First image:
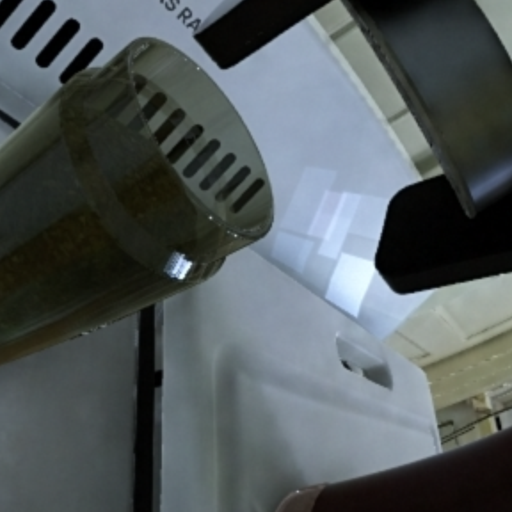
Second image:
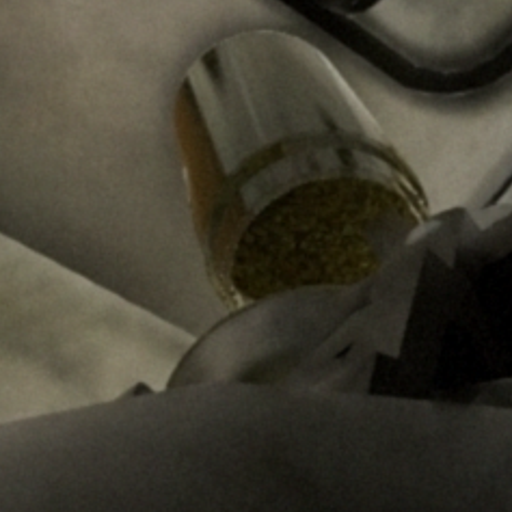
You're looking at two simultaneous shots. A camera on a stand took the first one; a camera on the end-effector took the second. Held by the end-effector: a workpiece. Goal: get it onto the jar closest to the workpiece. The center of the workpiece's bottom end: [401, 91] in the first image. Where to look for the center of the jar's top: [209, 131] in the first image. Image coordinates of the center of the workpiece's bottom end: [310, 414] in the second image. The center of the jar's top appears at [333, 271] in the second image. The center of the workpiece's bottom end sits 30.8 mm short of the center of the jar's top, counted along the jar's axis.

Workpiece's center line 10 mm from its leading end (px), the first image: [451, 59]
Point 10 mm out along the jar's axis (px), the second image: [346, 299]
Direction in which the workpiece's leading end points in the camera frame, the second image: [-0.18, -0.37, 0.91]
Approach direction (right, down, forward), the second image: [-0.18, -0.36, 0.92]
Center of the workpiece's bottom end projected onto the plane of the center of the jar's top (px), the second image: [276, 306]
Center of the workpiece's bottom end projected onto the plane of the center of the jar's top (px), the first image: [250, 183]
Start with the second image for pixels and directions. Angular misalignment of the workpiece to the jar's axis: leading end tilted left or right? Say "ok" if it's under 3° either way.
ok
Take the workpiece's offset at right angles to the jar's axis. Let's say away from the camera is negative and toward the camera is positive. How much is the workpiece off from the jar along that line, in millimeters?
-3 mm
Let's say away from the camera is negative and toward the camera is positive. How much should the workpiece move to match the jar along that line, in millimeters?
+3 mm
